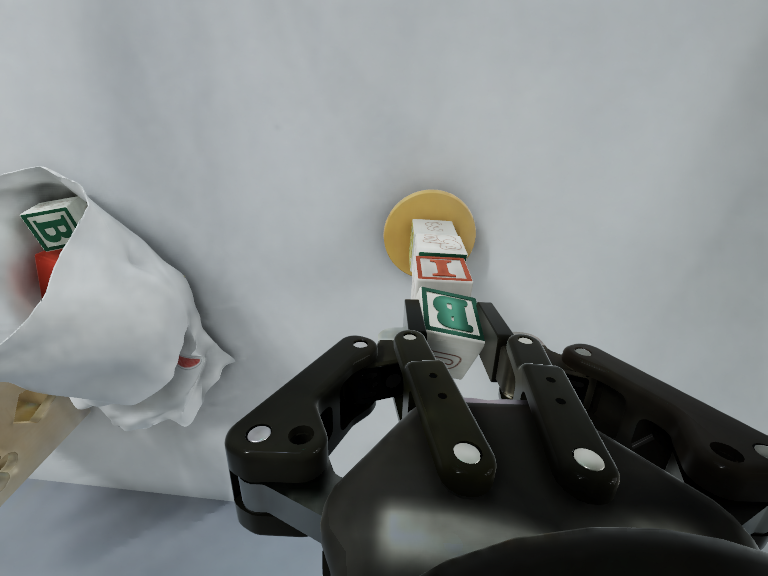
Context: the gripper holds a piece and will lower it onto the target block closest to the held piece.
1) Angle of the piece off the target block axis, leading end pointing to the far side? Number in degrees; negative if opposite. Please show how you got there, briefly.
If it were straight, the piece would be seen about 35° from end-on
It's seen about 44° from end-on
Its rear end leans 44 - 35 = 9° to the far side, so its leading end points to the near side
Answer: -9
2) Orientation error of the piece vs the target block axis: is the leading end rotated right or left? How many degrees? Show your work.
Leading end at (438, 312)
30 mm back along its center line: (444, 356)
If it were straight, that would be at (445, 349)
The difference has a component of 2.8 px left
At about 2.19 px/mm, that's 2.8 / 2.19 = 1.3 mm
Its rear end leans asin(1.3 / 30) = 2° that way, so its leading end points right
Answer: Right, 2°
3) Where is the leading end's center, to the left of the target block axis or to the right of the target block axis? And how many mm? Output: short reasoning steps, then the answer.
Leading end at (438, 312), target block at (442, 304)
Gap along the axis ≈ 6.8 mm
Pushed straight on, it lands at (437, 305)
Its miss has a component of 4.9 px left
Scale that way ≈ 1.84 px/mm
Offset = 4.9 / 1.84 = 2.7 mm
Answer: Left, 2.7 mm
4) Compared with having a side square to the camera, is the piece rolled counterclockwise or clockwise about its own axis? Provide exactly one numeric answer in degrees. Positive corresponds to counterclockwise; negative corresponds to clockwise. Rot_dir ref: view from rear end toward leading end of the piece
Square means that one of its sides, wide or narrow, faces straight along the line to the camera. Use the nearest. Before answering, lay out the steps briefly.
Across its leading end, its midline runs from (411, 306) to (465, 317)
Square to the camera, that would run from (410, 315) to (467, 308)
So it's rolled about 25° clockwise
Answer: -25
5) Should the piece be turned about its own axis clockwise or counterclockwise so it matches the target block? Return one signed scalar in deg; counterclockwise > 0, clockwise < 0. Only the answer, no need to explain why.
12
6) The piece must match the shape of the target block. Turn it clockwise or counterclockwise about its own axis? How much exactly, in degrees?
Counterclockwise, 12°
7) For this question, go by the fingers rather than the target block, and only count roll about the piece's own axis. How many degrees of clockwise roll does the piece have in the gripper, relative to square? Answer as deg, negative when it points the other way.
13
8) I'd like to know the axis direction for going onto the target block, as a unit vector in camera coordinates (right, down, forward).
[0.03, -0.50, 0.86]
